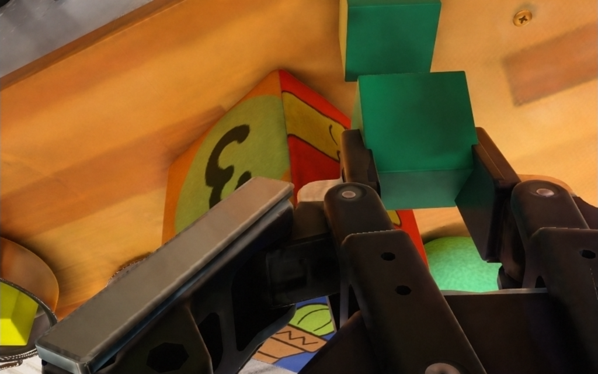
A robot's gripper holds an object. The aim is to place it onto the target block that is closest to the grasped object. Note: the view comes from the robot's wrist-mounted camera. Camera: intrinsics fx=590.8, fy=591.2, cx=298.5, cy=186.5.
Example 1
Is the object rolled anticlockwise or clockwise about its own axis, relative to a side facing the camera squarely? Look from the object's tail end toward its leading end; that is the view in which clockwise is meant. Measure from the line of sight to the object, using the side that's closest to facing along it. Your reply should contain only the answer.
Clockwise

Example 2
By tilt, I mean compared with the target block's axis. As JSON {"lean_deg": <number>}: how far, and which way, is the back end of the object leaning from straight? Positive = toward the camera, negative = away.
{"lean_deg": -19.9}

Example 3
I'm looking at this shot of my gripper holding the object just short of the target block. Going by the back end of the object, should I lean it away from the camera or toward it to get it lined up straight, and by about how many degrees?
Toward the camera, 19.9°

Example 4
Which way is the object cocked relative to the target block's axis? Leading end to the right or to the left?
Right

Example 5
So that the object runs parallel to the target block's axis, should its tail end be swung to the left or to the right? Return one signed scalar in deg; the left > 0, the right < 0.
-4.8

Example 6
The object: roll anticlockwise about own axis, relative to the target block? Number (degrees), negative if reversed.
-0.1

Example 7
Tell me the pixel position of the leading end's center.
(403, 99)

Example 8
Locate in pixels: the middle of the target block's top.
(390, 45)

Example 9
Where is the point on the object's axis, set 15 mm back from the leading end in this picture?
(409, 145)

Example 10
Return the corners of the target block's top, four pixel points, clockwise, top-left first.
(347, 6), (442, 2), (429, 80), (344, 83)

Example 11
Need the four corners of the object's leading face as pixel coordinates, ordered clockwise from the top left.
(357, 74), (465, 69), (442, 121), (350, 125)

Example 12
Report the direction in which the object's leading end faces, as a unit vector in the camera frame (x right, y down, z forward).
[-0.05, -0.93, 0.38]

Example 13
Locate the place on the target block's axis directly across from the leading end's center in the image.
(403, 100)

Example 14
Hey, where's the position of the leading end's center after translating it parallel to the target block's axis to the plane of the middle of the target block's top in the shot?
(390, 44)
